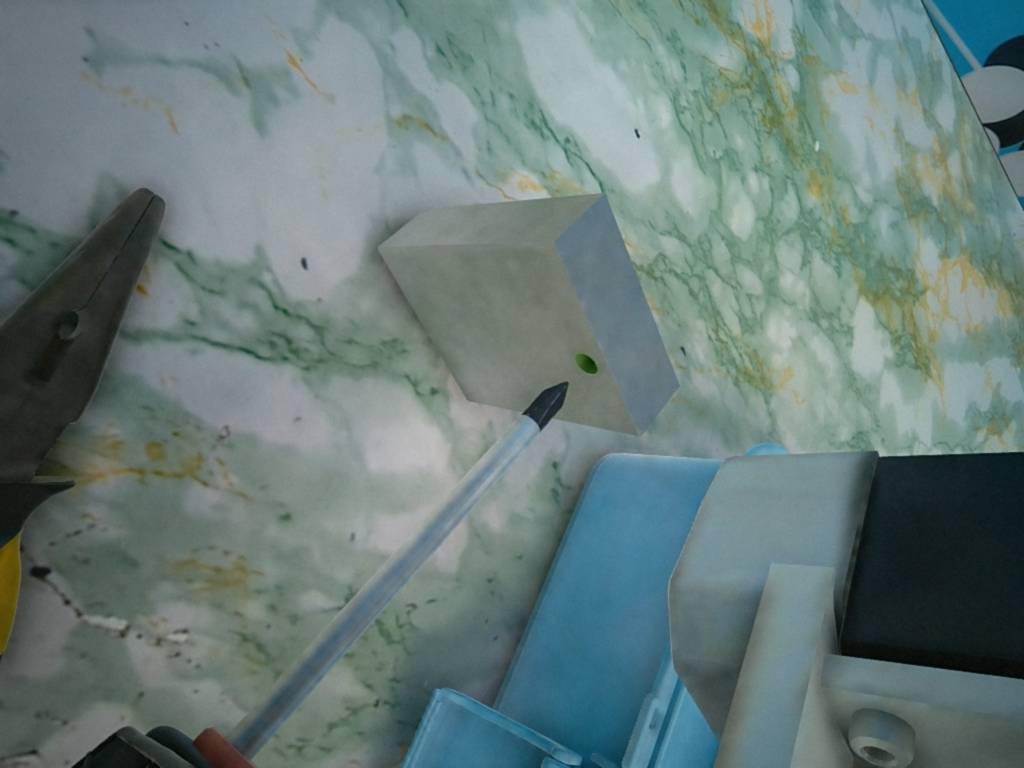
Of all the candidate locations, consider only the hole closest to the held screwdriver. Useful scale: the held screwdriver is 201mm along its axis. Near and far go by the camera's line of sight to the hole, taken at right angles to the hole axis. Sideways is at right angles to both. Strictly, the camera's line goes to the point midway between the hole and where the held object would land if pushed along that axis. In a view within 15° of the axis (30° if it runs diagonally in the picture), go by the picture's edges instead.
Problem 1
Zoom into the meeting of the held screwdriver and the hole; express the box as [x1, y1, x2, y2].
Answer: [470, 300, 660, 490]
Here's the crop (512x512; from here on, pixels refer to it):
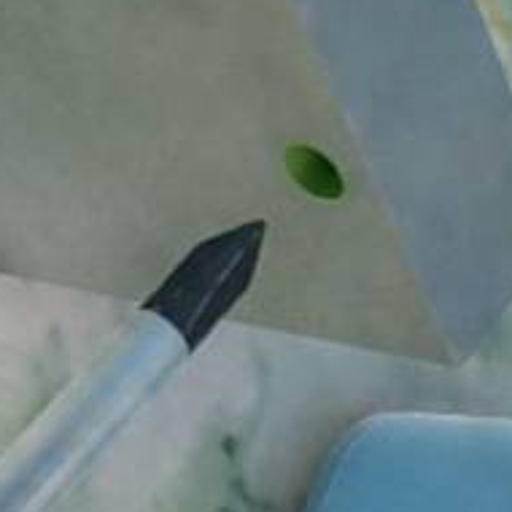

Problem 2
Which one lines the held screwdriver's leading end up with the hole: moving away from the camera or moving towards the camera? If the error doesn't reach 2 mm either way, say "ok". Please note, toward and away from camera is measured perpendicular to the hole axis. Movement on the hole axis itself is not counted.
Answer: Away

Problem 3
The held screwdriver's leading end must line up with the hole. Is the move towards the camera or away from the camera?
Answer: Away
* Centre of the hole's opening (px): (313, 172)
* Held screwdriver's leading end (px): (261, 223)
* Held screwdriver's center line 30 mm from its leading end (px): (50, 457)
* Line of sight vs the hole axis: 56.9°
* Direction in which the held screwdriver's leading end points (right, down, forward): [0.61, -0.63, 0.48]
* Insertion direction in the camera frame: [0.60, -0.65, 0.47]
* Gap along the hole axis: 12.4 mm
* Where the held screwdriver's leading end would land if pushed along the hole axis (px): (338, 135)
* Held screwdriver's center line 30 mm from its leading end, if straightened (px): (52, 461)
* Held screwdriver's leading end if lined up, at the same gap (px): (238, 257)
